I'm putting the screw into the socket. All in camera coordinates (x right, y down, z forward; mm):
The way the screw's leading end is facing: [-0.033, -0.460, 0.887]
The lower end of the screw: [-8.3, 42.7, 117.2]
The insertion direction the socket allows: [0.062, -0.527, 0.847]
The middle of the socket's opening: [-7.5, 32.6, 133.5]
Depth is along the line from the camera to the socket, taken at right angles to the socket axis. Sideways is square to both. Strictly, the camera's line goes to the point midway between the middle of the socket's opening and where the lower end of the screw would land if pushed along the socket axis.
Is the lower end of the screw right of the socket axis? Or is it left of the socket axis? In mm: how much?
0.4 mm right

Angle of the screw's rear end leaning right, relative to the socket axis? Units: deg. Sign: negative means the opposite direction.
+4.8

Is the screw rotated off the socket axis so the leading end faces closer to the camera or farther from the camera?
farther
